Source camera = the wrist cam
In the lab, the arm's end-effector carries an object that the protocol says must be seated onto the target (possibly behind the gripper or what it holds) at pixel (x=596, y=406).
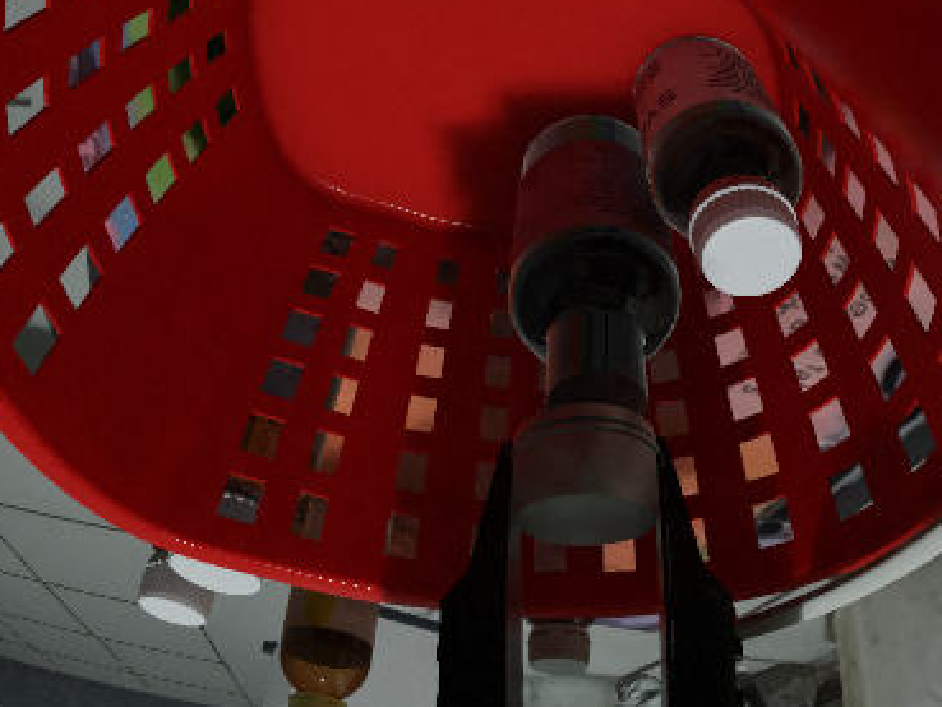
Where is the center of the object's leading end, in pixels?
[584, 437]

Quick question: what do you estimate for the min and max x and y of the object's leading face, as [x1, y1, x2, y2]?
[515, 401, 654, 468]

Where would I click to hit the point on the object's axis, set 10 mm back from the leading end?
[585, 481]

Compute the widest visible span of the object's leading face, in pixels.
139

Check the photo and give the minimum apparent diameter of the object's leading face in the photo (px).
67

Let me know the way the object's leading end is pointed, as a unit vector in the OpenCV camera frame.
[0.01, -0.90, 0.43]

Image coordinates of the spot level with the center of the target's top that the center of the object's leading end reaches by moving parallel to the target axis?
[584, 411]

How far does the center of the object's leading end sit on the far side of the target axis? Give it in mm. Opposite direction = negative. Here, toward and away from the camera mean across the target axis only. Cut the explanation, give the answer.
1.5

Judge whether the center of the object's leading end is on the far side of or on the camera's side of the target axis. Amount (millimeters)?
1.5 mm to the far side

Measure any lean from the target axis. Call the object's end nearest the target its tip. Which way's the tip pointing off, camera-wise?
Toward the camera.
